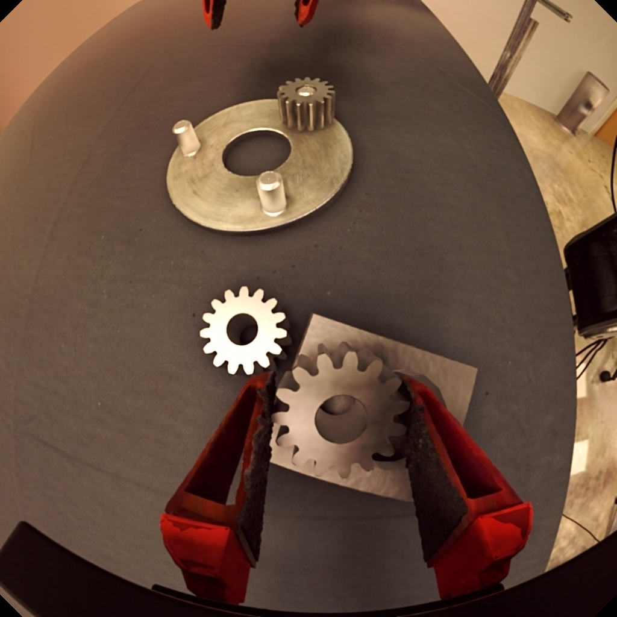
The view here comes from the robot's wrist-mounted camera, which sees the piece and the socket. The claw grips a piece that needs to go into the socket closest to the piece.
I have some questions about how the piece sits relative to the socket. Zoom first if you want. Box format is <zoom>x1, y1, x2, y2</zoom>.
<zoom>170, 247, 540, 617</zoom>
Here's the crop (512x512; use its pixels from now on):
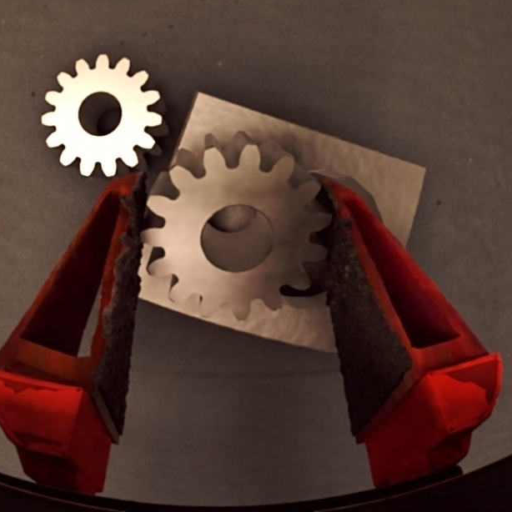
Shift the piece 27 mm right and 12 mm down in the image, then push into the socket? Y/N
No. Tilt the piece's tail end 14° up in the image, pivoting on its leading end. Then make that move, and push it straight in.
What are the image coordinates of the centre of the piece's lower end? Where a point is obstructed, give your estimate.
(230, 206)
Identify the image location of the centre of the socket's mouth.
(318, 240)
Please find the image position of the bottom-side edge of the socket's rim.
(317, 309)
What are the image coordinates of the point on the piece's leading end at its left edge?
(152, 206)
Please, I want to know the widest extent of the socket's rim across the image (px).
143
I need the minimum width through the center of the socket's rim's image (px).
132
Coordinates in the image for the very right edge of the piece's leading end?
(305, 203)
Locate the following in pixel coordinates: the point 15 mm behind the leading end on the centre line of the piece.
(234, 224)
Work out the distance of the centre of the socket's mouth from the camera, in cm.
12.4 cm
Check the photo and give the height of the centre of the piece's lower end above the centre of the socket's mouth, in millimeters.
7
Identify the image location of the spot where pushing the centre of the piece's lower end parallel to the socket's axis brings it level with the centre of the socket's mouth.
(228, 205)
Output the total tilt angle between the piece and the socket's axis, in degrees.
14
